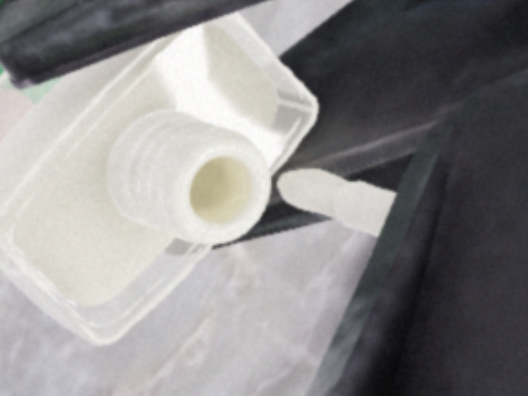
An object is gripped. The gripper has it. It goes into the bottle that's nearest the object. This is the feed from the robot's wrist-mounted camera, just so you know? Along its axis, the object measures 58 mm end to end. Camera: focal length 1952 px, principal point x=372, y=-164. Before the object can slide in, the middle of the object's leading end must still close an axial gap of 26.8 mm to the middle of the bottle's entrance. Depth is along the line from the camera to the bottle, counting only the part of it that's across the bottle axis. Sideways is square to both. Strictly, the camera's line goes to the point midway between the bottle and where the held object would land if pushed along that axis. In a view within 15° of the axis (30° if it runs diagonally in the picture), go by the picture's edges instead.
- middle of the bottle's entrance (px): x=222, y=190
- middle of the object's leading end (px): x=289, y=181
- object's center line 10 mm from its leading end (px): x=351, y=202
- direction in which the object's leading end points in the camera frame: [-0.53, -0.02, 0.85]
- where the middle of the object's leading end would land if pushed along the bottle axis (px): x=156, y=141
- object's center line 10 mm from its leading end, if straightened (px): x=349, y=200
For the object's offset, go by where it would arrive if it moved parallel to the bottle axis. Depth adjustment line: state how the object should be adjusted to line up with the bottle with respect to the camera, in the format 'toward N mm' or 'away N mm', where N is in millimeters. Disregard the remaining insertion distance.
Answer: away 8.6 mm
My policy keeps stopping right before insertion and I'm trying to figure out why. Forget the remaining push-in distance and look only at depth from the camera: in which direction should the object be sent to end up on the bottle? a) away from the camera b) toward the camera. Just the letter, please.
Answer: a
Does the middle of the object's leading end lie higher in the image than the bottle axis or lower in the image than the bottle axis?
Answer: higher
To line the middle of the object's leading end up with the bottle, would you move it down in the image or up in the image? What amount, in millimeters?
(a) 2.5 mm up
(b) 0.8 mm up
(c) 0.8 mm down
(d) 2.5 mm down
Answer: d
